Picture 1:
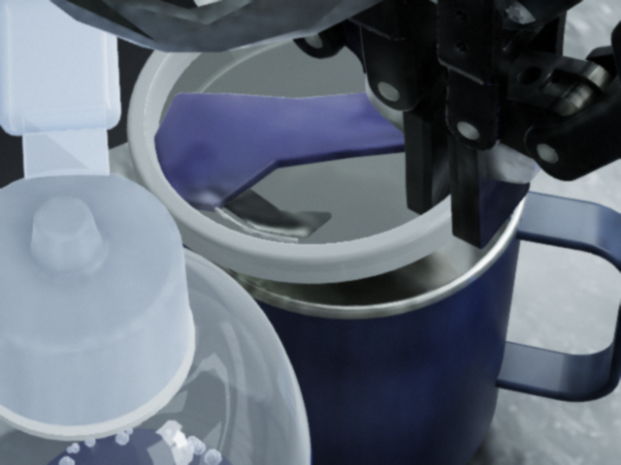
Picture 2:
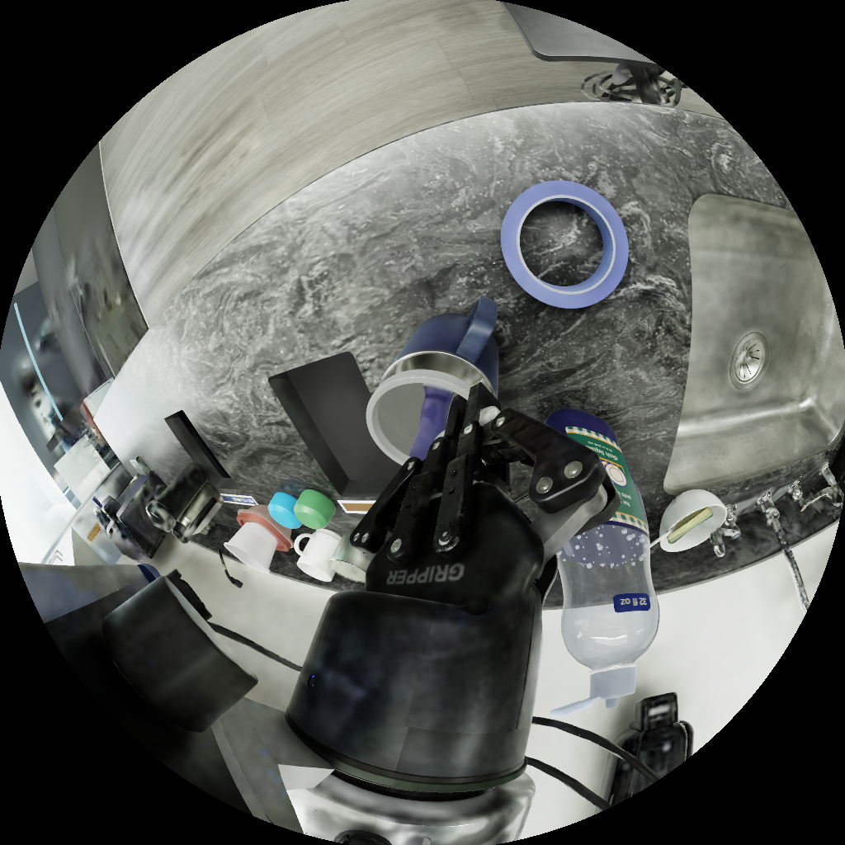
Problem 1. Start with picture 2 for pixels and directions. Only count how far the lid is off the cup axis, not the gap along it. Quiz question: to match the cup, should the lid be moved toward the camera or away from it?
Toward it

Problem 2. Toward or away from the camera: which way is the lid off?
Away from the camera

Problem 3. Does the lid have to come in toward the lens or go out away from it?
in

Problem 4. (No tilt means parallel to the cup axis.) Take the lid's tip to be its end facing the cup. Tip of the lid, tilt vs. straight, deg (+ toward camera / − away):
5°

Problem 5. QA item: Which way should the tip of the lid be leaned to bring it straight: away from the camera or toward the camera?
The tip should be leaned 5° away from the camera.

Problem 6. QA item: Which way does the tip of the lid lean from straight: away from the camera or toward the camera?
The tip leans 5° toward the camera.
